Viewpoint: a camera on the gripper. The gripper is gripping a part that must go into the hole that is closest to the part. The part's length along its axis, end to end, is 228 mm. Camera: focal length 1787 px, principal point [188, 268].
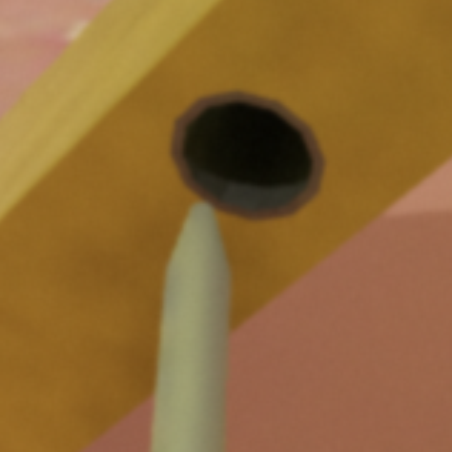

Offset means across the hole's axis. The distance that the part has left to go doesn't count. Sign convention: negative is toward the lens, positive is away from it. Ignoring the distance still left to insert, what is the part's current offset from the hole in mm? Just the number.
1
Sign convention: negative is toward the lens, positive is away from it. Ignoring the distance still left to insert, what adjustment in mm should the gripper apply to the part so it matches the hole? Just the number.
-1
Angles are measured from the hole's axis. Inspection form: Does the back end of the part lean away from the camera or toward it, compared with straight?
The back end leans 7° toward the camera.
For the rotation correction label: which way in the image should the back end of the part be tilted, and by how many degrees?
Left, 11°
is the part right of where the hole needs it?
no
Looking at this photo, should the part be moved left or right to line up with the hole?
It should be moved right.
